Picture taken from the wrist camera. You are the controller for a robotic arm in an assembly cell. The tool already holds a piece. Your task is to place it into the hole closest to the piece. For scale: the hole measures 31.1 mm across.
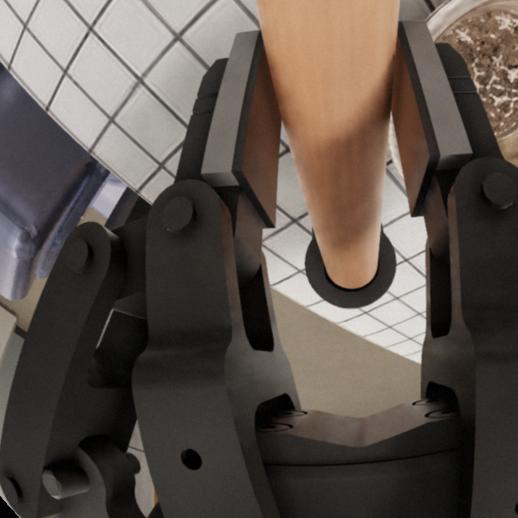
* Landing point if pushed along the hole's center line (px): (351, 266)
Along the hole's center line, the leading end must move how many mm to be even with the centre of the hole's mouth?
Can't tell exactly when looking along the axis: probably 0 to 10 mm. A side view would help.
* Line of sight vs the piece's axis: 20°
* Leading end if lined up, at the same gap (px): (350, 261)
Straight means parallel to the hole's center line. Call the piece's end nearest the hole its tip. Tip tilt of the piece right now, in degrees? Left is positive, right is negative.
-2°
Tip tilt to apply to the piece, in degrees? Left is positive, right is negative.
+2°
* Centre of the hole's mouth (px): (350, 262)
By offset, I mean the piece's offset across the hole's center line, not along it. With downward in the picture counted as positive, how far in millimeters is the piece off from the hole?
+2.1 mm
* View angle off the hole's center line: 9°
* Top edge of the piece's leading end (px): (352, 242)
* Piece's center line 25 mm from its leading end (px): (349, 246)
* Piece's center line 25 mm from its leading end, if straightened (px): (351, 257)
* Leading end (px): (351, 265)
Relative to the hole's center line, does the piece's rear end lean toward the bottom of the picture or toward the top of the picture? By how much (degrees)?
11° up
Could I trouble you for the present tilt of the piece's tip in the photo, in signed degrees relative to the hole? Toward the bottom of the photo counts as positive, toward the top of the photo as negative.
+11°
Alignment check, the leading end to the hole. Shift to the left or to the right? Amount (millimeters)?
0.6 mm left
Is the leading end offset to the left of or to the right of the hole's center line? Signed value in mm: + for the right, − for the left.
0.6
